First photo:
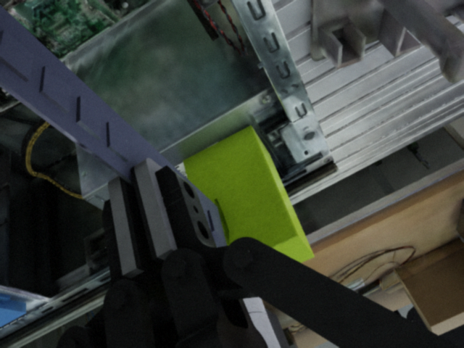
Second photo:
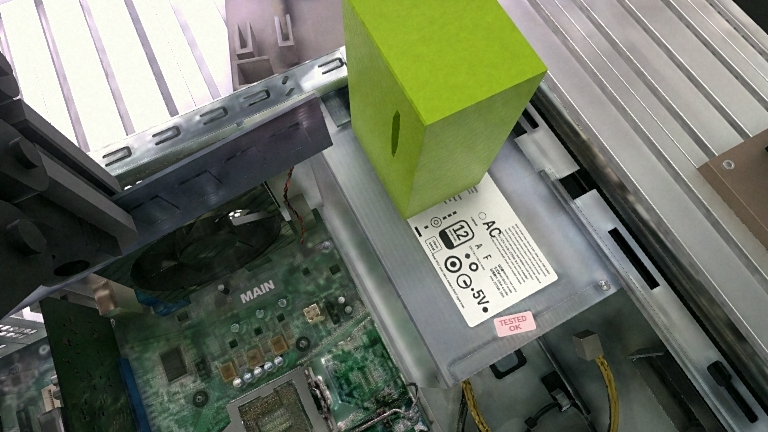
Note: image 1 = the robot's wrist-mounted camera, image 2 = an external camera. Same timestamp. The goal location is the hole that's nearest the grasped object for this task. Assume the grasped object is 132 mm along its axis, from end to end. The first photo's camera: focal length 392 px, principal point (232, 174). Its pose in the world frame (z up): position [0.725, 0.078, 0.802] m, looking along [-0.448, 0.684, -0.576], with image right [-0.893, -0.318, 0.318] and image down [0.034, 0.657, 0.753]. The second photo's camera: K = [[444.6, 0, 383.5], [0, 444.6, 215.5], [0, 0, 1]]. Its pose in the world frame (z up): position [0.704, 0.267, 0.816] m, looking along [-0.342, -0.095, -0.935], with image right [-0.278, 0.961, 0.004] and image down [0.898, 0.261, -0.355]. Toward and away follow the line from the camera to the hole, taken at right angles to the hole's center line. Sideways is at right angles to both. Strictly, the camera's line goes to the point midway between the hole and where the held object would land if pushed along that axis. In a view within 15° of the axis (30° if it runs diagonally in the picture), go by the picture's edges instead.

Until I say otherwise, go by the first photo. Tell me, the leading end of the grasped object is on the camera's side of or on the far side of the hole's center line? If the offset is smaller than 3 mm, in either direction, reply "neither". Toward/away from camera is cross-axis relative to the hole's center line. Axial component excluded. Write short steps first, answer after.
The first photo: leading end at (222, 230), hole at (221, 220)
The second photo: leading end at (324, 121), hole at (395, 135)
Let g be the gap along the axis, d the offset away from the first photo's camera, and s the offset downward in the first photo
s ≈ 3.9 mm
In the first photo it looks -3.5 mm out along the axis: 0.54 g + 0.84 d - 0.01 s = -3.5
In the second photo it looks 16.3 mm out along the axis: 0.96 g + 0.16 d - 0.21 s = 16.3
Solving: g = 20.7 mm, d = -17.5 mm
Answer: camera's side

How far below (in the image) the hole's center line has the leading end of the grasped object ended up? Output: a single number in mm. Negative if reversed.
3.9

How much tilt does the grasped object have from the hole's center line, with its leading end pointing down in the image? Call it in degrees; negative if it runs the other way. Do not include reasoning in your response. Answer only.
1

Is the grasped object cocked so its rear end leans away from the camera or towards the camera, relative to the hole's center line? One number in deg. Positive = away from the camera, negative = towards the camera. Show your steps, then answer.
If it were straight, the grasped object would be seen about 32° from end-on
It's seen about 36° from end-on
Its rear end leans 36 - 32 = 4° away from the camera, so its leading end points towards the camera
Answer: 4
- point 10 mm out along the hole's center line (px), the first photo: (214, 214)
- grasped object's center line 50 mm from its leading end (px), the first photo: (166, 182)
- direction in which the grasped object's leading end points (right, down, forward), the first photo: [0.43, 0.50, 0.75]
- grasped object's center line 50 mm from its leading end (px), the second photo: (160, 207)
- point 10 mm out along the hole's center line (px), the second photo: (367, 148)
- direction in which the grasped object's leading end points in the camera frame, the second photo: [0.87, -0.48, 0.10]
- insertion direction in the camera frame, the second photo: [0.89, -0.43, 0.17]
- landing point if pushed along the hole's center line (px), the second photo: (390, 93)
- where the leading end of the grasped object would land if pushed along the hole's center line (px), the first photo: (237, 243)

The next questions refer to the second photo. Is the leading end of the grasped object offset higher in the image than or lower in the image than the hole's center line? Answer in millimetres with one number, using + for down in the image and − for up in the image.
-12.1

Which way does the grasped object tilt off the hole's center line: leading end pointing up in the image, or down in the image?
up
